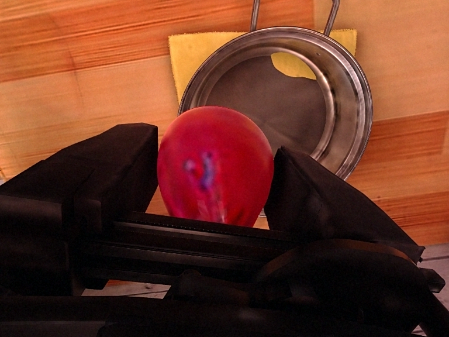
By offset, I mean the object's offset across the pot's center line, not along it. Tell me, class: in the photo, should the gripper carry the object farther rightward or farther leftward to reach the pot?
It should carry it farther rightward.
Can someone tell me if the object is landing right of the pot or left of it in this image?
It's landing left of it.
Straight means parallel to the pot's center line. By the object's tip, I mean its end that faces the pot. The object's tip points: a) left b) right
a
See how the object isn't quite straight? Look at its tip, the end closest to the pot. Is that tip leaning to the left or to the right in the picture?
Left
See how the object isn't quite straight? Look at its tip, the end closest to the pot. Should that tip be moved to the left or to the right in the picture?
Right
